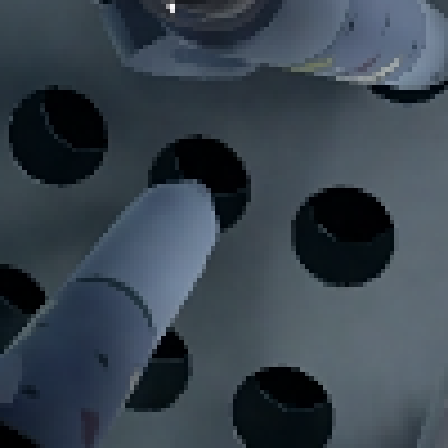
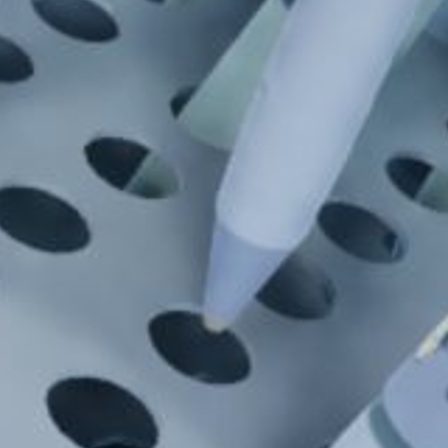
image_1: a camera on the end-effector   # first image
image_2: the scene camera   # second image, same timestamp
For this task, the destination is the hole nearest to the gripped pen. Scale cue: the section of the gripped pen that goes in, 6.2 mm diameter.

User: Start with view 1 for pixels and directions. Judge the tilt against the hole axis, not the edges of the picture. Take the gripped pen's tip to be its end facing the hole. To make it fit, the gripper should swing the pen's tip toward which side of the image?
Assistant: Left
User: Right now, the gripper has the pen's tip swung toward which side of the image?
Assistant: Right
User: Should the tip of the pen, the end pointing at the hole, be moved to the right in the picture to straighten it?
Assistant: No
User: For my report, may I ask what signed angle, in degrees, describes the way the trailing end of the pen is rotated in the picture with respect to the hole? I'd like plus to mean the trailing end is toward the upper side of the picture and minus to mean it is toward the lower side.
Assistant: -2°
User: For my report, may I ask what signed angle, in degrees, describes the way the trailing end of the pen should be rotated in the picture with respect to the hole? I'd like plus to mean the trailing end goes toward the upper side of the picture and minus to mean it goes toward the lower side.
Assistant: +2°
